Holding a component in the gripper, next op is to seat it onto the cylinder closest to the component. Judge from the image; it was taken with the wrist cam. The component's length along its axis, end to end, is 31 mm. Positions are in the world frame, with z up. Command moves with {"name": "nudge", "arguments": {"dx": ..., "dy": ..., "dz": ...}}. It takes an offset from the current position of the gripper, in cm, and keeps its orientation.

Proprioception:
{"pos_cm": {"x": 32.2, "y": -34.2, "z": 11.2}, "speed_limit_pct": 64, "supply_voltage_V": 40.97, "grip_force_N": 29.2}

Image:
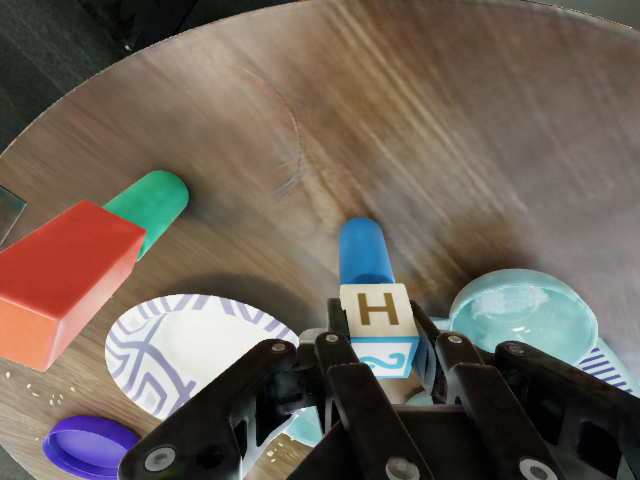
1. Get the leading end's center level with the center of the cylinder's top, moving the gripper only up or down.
{"name": "nudge", "arguments": {"dx": 0.0, "dy": 0.0, "dz": -0.6}}
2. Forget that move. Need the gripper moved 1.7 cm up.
{"name": "nudge", "arguments": {"dx": 0.0, "dy": 0.0, "dz": 1.7}}
